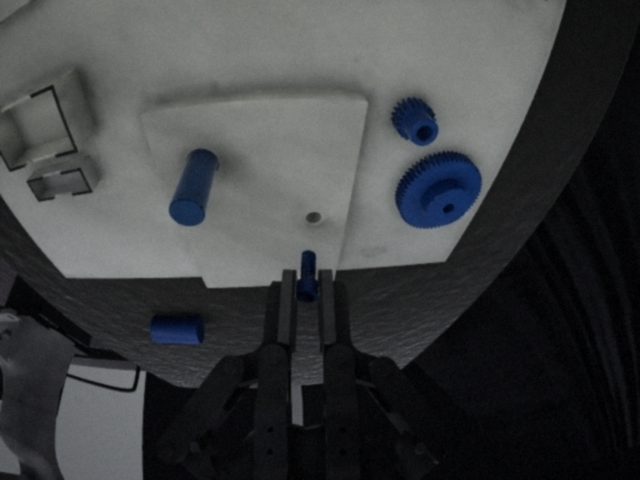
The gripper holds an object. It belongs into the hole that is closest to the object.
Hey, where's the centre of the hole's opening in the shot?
[313, 217]
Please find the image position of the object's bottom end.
[308, 254]
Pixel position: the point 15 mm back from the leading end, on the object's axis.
[307, 277]
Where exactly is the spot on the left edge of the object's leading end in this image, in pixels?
[301, 254]
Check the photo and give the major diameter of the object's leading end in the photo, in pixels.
15
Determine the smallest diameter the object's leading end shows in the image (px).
9
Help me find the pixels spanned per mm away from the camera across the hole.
1.2
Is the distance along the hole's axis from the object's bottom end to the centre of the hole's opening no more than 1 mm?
no
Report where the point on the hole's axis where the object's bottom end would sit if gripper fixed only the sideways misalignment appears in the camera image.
[318, 250]
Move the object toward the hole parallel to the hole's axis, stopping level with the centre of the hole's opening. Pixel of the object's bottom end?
[304, 221]
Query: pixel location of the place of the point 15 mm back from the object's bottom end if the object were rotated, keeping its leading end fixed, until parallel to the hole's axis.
[311, 277]
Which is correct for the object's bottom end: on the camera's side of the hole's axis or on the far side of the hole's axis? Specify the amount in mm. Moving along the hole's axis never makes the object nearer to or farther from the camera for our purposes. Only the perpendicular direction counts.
1.9 mm to the far side
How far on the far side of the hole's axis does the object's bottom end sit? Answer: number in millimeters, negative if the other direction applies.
1.9
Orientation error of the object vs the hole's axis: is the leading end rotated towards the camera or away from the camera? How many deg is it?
1.9° away
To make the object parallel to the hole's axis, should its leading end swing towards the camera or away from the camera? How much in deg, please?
1.9° towards
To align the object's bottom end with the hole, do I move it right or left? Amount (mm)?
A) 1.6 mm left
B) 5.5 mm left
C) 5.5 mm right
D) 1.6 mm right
C
